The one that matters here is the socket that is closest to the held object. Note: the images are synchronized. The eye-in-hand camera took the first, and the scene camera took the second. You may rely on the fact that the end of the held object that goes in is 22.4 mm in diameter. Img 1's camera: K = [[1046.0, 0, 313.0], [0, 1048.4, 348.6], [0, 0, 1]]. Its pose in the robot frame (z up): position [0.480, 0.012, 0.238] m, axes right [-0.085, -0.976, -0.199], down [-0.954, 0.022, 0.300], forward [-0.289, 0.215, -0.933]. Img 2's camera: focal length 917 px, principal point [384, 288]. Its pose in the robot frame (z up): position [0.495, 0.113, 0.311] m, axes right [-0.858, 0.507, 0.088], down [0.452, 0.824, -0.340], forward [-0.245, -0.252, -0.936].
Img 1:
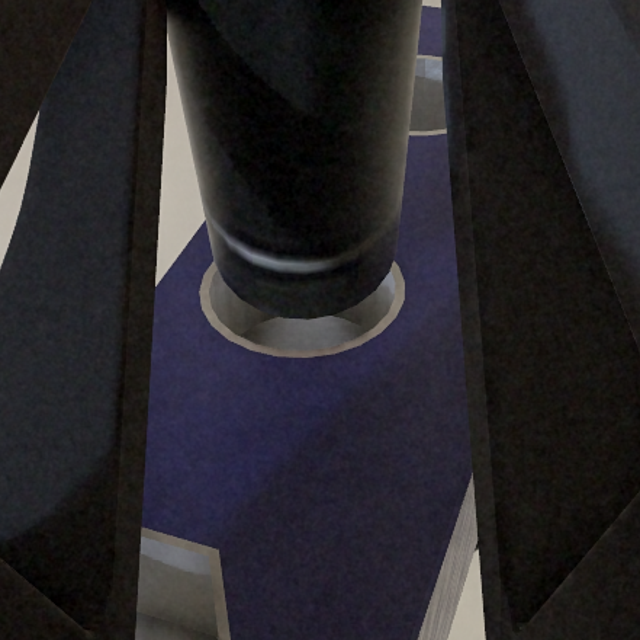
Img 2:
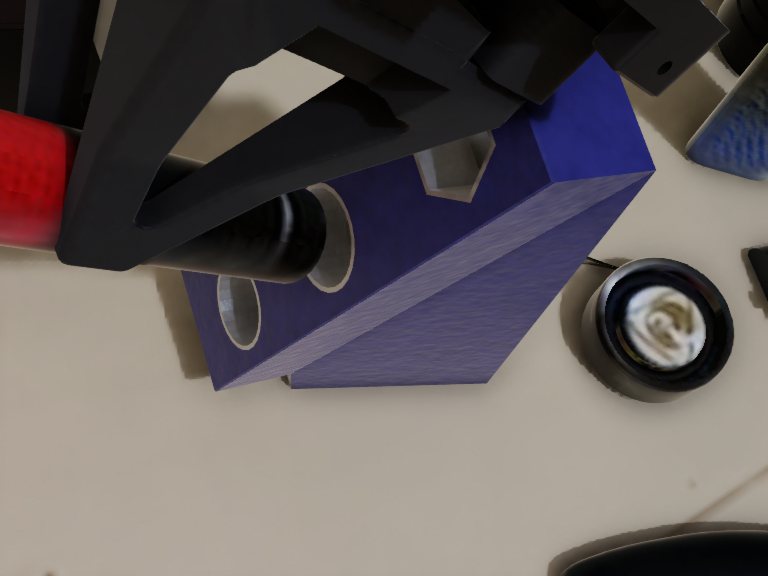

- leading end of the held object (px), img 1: [304, 243]
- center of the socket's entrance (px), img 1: [302, 287]
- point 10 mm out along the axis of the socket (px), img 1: [299, 223]
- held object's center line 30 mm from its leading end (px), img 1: [295, 78]
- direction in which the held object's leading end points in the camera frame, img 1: [0.02, 0.43, 0.90]
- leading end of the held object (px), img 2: [294, 236]
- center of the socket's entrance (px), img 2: [323, 238]
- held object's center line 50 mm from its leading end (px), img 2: [111, 200]
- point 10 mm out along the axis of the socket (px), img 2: [286, 243]
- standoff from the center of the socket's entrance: 8.1 mm
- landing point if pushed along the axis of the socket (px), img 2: [324, 232]
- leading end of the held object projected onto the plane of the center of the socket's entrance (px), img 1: [306, 295]
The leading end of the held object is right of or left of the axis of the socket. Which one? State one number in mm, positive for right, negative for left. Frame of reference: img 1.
+0.5
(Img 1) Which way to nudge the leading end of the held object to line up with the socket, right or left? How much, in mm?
left, 0.5 mm
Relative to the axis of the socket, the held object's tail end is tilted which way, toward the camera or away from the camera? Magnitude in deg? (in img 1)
toward, 21.7°
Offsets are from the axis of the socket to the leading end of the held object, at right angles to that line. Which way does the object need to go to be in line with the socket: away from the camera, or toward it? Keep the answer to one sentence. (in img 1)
It needs to go away from the camera.
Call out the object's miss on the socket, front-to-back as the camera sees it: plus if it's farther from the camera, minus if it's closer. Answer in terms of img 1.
-1.6 mm
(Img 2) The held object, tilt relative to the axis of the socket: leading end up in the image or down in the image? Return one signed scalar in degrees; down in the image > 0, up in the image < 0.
+12.9
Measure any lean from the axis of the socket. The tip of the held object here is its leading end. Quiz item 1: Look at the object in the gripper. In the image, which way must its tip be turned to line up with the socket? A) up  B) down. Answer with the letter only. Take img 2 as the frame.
A
